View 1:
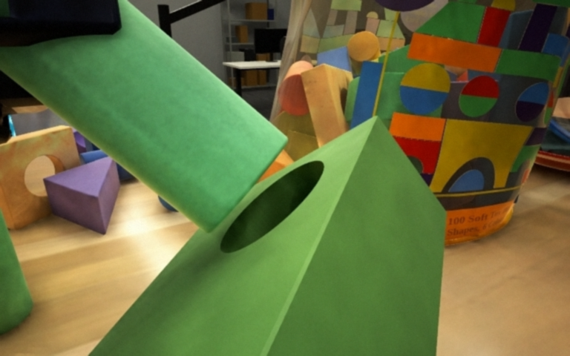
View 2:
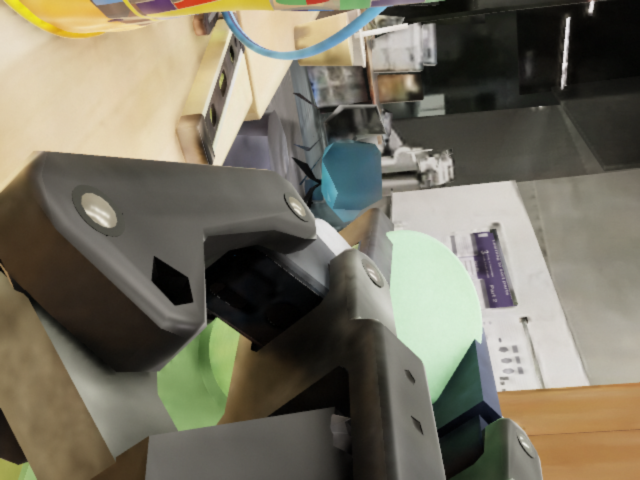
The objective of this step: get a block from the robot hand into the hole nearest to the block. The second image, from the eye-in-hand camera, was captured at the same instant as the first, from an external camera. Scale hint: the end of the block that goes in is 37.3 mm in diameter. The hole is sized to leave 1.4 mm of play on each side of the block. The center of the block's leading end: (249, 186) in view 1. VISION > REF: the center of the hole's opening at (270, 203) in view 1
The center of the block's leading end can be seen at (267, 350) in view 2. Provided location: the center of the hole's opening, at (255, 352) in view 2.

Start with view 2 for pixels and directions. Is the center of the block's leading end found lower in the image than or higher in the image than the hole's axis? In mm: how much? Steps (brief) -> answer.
Leading end at (267, 350), hole at (255, 352)
Gap along the axis ≈ 8.2 mm
Pushed straight in, it lands at (250, 352)
Its miss has a component of 1.2 px up in the image
Scale that way ≈ 3.36 px/mm
Offset = 1.2 / 3.36 = 0.4 mm
Final answer: 0.4 mm higher
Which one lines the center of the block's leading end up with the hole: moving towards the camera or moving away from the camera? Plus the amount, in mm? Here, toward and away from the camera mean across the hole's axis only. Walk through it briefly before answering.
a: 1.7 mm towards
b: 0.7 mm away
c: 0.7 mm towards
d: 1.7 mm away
View 2: leading end at (267, 350), hole at (255, 352)
View 1: leading end at (249, 186), hole at (270, 203)
Let g be the gap along the axis, d the offset away from view 2's camera, and s the offset downward in view 2
s ≈ -0.4 mm
In view 2 it looks 3.5 mm out along the axis: 0.59 g + 0.8 d = 3.5
In view 1 it looks 8.2 mm out along the axis: 0.97 g - 0.1 d - 0.24 s = 8.2
Solving: g = 8.2 mm, d = -1.7 mm
Final answer: d
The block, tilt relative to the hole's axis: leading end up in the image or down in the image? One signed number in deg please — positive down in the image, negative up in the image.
3
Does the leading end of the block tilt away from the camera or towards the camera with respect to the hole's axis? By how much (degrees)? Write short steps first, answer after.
If it were straight, the block would be seen about 37° from end-on
It's seen about 27° from end-on
Its back end leans 37 - 27 = 10° towards the camera, so its leading end points away from the camera
Final answer: 10° away
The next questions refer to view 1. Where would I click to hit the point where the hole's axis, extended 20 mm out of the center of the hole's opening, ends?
(227, 153)
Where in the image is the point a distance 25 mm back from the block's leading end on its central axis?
(184, 131)
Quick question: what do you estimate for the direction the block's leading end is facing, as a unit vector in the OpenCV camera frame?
[0.75, 0.65, 0.11]
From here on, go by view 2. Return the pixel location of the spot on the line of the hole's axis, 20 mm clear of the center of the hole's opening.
(297, 348)
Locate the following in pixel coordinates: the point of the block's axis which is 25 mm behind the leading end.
(308, 341)
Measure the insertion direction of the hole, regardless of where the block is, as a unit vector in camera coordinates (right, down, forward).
[-0.66, 0.17, 0.73]
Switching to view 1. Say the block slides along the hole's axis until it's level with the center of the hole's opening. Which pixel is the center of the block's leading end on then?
(266, 206)
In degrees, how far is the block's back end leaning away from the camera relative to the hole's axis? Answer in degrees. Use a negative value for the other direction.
7
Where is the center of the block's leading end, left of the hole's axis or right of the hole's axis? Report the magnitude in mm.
1.4 mm left
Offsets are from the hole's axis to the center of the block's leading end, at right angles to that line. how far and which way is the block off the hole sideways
1.4 mm left
